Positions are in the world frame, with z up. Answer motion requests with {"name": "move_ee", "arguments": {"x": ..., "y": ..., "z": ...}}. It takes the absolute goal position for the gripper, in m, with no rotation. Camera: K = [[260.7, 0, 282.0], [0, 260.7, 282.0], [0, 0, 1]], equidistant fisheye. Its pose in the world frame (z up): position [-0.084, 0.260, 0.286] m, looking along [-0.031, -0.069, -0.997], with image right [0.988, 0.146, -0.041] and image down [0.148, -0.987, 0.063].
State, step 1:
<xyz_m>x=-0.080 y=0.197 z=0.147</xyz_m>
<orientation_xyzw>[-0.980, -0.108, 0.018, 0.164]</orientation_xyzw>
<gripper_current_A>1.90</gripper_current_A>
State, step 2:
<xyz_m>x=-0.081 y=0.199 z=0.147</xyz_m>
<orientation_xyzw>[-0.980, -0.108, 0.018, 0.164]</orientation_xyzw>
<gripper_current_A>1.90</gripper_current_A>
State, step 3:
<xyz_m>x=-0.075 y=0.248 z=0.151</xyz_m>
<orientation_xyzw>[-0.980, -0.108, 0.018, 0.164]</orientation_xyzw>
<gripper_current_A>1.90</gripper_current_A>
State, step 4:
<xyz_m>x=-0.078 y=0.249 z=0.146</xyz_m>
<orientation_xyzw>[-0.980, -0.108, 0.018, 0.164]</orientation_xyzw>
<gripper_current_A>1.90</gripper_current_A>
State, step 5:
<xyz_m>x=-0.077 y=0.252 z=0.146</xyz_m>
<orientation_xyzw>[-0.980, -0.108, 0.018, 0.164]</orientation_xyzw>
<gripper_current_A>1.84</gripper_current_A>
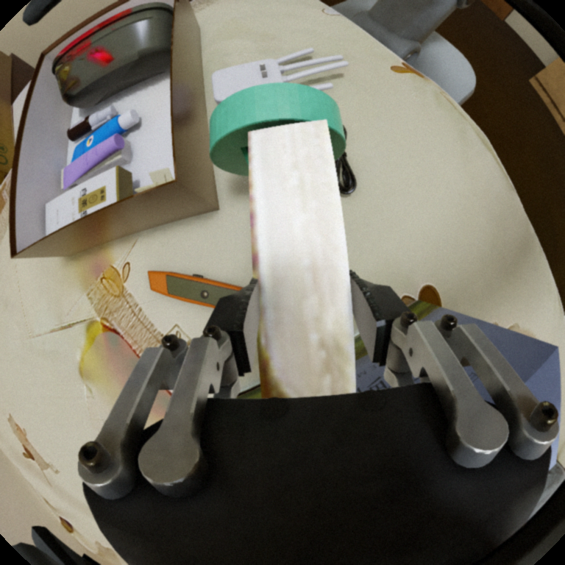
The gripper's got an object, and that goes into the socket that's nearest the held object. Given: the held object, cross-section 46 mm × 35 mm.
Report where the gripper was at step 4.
x=-0.078 y=0.249 z=0.146
